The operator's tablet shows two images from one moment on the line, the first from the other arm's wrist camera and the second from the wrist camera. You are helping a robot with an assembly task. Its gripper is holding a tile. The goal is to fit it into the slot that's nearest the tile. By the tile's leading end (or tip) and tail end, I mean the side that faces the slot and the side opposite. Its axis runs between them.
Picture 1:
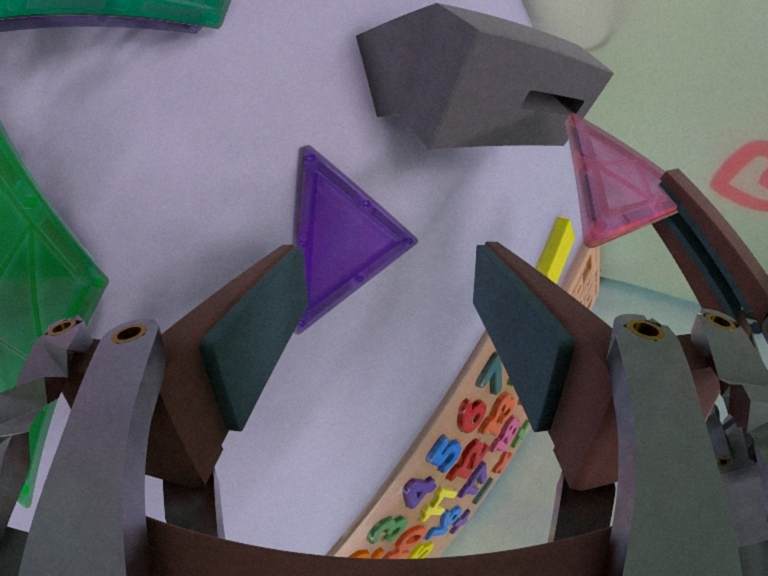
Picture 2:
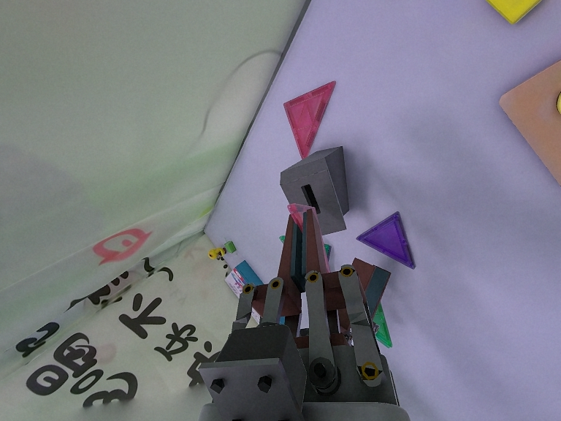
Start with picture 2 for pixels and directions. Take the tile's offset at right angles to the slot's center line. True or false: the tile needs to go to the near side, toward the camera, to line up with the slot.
True
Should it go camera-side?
Yes.
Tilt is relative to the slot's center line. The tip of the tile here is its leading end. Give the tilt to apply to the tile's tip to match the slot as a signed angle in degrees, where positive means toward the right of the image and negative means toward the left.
-3°
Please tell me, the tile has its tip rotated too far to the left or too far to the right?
Too far to the right.
